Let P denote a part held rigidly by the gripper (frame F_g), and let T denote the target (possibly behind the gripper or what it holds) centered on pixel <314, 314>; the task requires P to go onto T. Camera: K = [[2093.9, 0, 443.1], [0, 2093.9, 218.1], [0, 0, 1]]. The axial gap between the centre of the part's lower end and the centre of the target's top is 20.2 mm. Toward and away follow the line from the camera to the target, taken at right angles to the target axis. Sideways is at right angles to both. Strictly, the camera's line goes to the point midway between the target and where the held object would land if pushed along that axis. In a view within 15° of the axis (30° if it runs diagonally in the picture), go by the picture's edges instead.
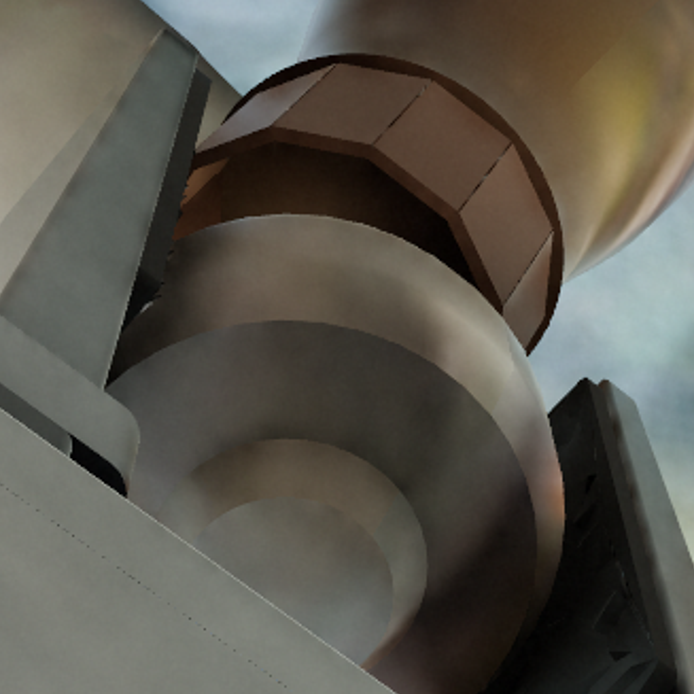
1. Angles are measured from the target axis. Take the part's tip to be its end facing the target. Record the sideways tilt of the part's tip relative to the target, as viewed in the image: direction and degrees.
Left, 13°
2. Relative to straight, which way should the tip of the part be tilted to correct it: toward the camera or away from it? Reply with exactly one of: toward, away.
toward
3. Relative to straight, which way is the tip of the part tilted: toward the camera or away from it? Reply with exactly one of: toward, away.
away
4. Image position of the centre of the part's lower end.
(292, 445)
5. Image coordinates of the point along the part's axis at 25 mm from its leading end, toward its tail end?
(285, 588)
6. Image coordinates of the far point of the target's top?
(216, 439)
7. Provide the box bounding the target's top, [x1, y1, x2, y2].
[135, 130, 501, 487]
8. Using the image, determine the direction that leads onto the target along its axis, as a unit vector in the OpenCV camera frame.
[0.30, -0.39, 0.87]
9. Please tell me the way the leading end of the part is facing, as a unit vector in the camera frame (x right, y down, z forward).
[-0.05, -0.31, 0.95]
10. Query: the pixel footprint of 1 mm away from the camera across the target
9.0
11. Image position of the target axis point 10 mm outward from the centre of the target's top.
(273, 363)
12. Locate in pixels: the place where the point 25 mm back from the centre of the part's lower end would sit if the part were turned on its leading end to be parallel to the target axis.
(166, 611)
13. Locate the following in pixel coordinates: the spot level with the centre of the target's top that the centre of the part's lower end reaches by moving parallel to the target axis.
(373, 338)
